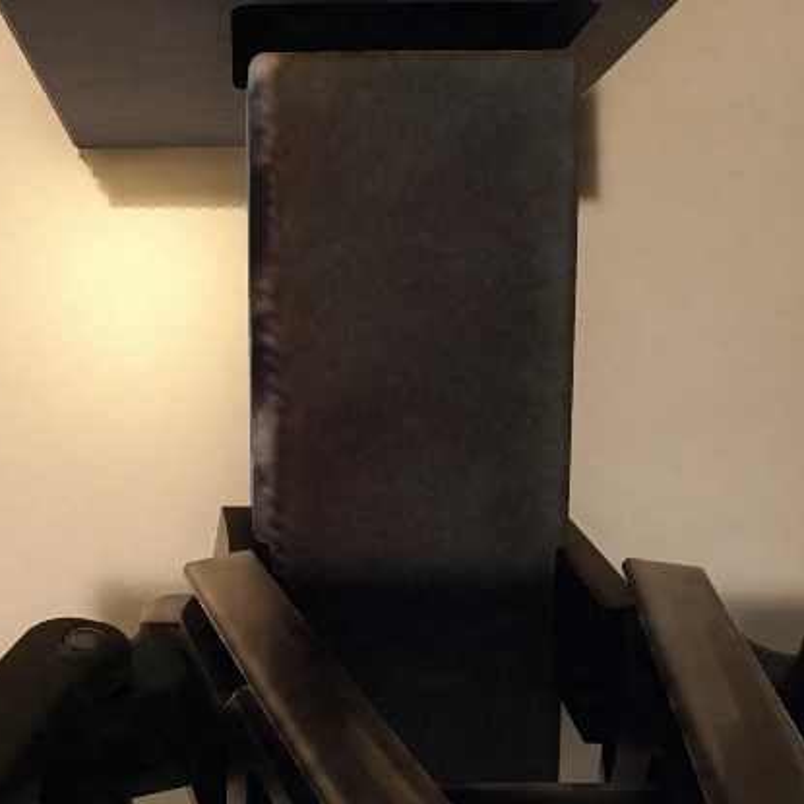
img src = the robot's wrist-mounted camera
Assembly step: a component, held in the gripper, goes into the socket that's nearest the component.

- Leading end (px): [400, 70]
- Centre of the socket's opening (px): [399, 49]
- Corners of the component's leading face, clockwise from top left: [250, 49], [586, 42], [526, 87], [246, 92]
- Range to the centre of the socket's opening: 15.8 cm
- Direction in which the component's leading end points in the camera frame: [-0.01, -0.99, -0.12]
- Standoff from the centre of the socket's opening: 2.5 mm
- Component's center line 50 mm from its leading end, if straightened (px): [403, 376]
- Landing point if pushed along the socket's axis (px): [400, 54]

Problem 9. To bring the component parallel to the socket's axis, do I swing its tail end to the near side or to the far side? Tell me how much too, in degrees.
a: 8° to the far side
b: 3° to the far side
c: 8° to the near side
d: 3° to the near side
c

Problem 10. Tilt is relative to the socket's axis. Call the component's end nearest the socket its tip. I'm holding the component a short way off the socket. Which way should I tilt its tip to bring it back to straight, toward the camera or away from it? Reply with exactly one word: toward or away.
away

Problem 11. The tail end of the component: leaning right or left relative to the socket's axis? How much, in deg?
Left, 1°

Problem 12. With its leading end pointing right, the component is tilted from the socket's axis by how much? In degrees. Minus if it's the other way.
1

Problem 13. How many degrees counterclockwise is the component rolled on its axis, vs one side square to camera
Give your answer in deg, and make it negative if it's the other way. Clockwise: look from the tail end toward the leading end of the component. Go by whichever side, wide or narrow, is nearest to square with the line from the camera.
-11
